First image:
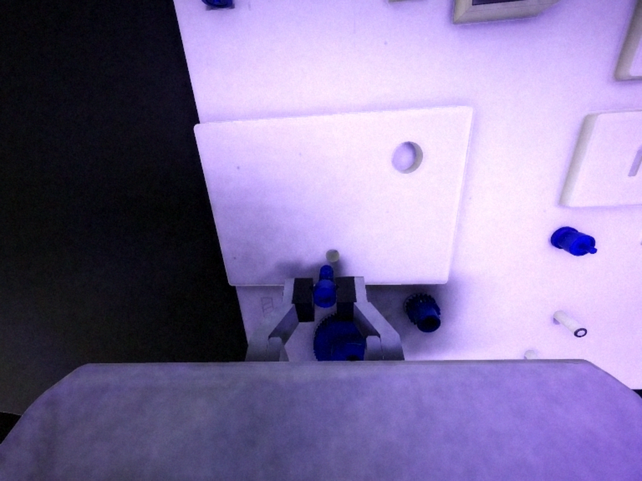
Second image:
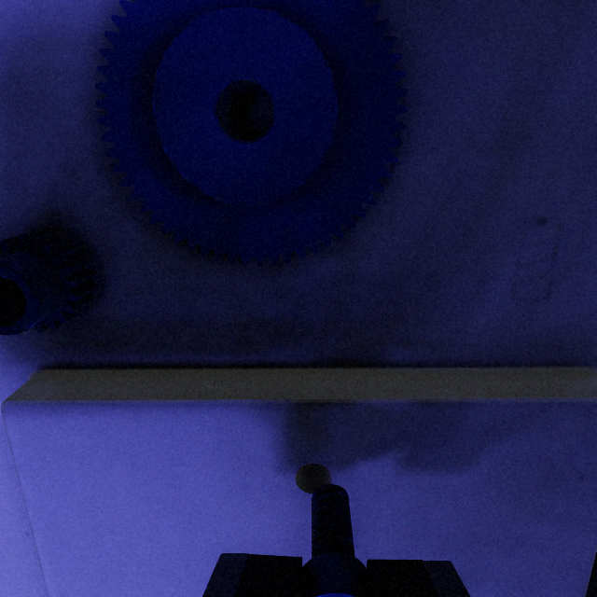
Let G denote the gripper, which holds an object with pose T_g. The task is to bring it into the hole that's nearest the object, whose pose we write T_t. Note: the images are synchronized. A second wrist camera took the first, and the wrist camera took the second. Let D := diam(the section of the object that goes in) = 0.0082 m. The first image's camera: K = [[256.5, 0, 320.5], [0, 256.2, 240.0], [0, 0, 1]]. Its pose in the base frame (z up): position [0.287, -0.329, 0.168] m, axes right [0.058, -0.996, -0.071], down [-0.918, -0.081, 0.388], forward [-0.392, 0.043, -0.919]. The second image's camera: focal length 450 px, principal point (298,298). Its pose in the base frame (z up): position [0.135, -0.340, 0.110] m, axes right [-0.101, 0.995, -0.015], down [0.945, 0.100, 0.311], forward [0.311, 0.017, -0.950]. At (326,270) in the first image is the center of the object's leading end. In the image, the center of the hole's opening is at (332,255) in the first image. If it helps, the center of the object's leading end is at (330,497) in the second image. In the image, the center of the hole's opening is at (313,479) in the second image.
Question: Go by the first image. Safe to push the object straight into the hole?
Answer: No. Shift the object 2.9 mm right and 5.1 mm to the near side. Then guide it straight in.
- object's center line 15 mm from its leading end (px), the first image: (326,283)
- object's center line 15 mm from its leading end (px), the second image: (332,554)
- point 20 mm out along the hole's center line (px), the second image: (315,545)
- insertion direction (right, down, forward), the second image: [0.01, -0.31, 0.95]
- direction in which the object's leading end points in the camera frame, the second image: [0.04, -0.31, 0.95]
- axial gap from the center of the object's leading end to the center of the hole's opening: 11.5 mm
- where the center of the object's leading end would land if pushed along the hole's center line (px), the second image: (327,463)
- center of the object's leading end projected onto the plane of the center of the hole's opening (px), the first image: (327,262)

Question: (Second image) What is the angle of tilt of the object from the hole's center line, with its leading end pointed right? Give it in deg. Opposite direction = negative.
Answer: +1

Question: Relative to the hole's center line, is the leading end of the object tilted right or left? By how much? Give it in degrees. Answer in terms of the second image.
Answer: 1° right

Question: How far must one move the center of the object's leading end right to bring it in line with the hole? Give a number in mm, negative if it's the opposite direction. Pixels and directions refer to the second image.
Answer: -3.7

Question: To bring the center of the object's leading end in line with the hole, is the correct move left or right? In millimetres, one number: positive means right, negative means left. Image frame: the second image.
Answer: -3.7
